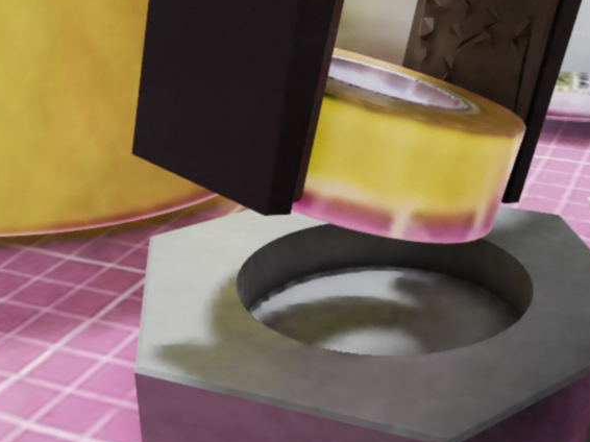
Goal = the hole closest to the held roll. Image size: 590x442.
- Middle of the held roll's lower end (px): (345, 182)
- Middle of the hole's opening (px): (384, 277)
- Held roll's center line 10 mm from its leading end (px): (364, 117)
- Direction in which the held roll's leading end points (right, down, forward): [-0.28, 0.91, 0.31]
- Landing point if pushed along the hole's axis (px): (345, 290)
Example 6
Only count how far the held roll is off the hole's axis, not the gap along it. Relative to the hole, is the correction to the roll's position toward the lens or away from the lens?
Away from the lens
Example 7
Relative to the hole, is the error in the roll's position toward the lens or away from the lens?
Toward the lens
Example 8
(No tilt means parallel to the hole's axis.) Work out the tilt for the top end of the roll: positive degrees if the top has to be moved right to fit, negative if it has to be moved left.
-15°
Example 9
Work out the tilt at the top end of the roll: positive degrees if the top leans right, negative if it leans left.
+15°
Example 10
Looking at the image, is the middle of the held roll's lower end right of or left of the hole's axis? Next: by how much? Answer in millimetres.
6.2 mm left
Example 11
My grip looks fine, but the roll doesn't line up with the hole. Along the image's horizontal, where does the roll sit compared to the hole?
To the left of it.
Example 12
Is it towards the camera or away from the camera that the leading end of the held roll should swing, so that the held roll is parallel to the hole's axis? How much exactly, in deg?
6 degrees away
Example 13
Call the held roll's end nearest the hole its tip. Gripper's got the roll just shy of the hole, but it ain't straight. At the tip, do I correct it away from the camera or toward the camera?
Away
